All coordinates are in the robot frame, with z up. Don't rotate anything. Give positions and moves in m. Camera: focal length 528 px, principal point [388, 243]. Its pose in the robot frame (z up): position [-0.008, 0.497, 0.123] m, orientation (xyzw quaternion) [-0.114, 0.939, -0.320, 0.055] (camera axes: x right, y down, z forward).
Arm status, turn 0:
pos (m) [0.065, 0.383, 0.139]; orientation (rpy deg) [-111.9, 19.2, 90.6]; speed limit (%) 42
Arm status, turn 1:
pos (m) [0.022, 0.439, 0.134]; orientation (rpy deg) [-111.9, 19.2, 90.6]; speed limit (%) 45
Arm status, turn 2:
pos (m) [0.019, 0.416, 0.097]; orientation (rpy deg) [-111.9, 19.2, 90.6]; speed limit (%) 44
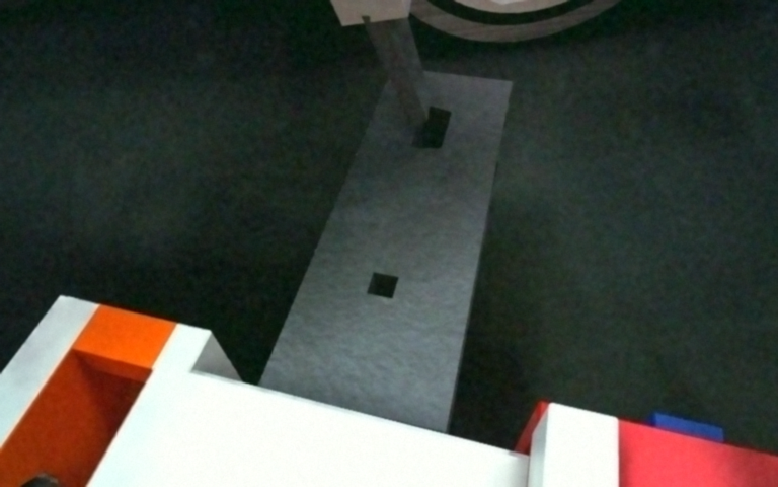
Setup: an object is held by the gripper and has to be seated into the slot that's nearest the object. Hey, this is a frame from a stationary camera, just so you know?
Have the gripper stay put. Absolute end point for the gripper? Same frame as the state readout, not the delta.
[0.019, 0.416, 0.097]
